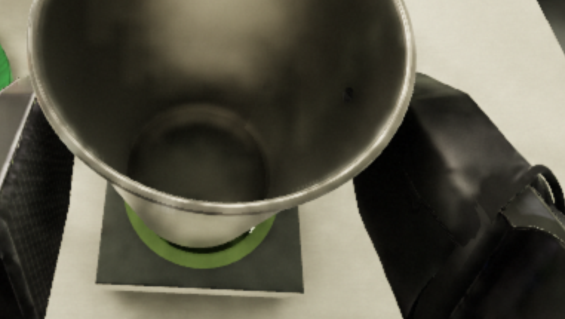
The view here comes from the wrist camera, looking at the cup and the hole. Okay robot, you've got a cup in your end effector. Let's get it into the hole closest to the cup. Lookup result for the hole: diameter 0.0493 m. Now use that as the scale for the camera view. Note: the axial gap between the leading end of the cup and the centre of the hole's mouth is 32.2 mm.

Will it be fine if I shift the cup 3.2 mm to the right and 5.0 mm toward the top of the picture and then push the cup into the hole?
Yes. It's already straight, so go ahead.

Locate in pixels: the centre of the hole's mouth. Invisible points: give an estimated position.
[201, 186]

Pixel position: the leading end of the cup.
[197, 174]

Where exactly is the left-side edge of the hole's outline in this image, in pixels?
[136, 185]

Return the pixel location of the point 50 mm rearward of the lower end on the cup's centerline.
[208, 107]

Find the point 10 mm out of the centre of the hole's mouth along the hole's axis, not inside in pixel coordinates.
[203, 178]

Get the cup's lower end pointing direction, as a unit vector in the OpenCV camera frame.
[-0.02, 0.45, 0.89]

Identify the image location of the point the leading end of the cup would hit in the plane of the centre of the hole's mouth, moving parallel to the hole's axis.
[193, 199]
